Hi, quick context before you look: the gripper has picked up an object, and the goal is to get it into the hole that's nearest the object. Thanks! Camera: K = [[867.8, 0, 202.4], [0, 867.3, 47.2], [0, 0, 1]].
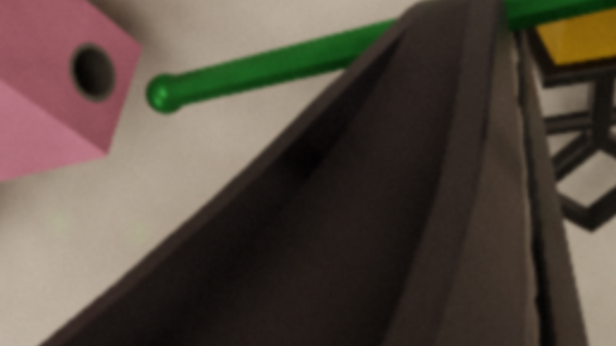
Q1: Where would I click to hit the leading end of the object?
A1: (151, 97)

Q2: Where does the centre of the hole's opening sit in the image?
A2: (93, 72)

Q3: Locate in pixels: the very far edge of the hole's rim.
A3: (110, 67)

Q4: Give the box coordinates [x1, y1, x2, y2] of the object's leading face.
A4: [138, 79, 164, 115]

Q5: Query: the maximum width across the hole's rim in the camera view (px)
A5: 50

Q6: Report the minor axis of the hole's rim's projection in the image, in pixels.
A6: 36

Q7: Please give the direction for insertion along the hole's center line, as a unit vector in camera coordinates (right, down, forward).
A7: [-0.74, 0.23, 0.63]

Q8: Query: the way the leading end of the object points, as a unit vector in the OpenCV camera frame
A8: [-0.75, 0.21, 0.63]

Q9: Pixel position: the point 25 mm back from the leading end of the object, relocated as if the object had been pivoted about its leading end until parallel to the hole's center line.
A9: (306, 53)

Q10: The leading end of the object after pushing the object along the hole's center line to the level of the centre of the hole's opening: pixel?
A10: (131, 102)

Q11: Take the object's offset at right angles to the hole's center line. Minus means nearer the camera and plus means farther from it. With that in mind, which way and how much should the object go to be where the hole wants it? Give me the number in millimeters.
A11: -5.2 mm

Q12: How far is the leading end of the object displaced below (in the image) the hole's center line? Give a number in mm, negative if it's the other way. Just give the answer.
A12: 5.3

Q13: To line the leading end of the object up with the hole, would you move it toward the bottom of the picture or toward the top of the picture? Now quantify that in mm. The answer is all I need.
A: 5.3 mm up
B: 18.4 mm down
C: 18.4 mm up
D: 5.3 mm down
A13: A

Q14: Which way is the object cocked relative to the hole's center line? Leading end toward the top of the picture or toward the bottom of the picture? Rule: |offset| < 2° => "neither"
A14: neither
